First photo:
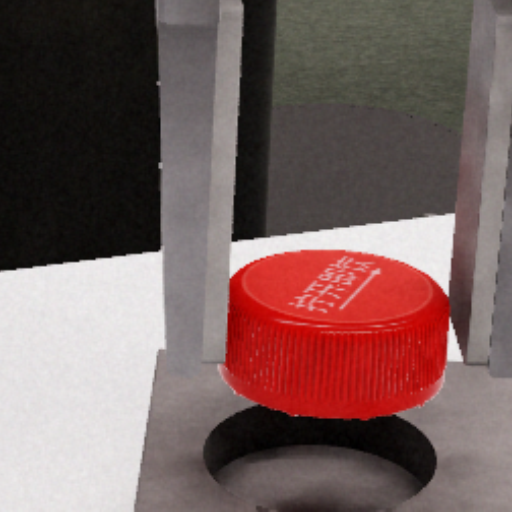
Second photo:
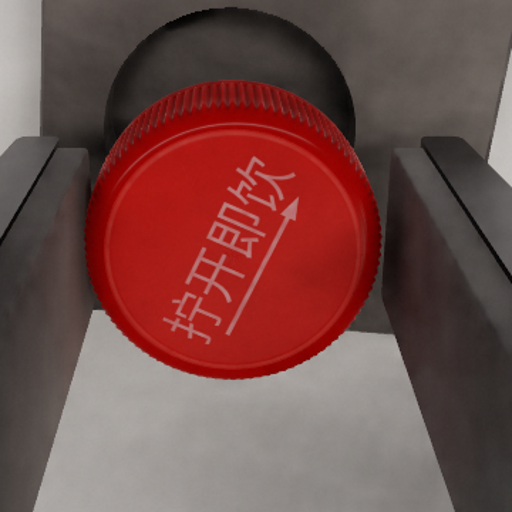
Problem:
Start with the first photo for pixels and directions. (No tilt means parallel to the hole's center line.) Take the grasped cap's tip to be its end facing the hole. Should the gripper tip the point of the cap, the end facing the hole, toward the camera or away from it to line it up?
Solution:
Away from it
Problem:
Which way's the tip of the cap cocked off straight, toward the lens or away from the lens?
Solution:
Toward
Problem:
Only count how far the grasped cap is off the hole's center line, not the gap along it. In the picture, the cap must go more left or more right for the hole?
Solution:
More left
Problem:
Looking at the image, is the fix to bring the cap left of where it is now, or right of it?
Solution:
The fix is to bring it left.
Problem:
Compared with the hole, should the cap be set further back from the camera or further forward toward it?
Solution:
Further back
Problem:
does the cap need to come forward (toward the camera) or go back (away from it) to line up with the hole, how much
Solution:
back, 4.1 mm
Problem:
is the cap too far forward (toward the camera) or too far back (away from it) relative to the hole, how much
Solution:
too far forward, 4.1 mm
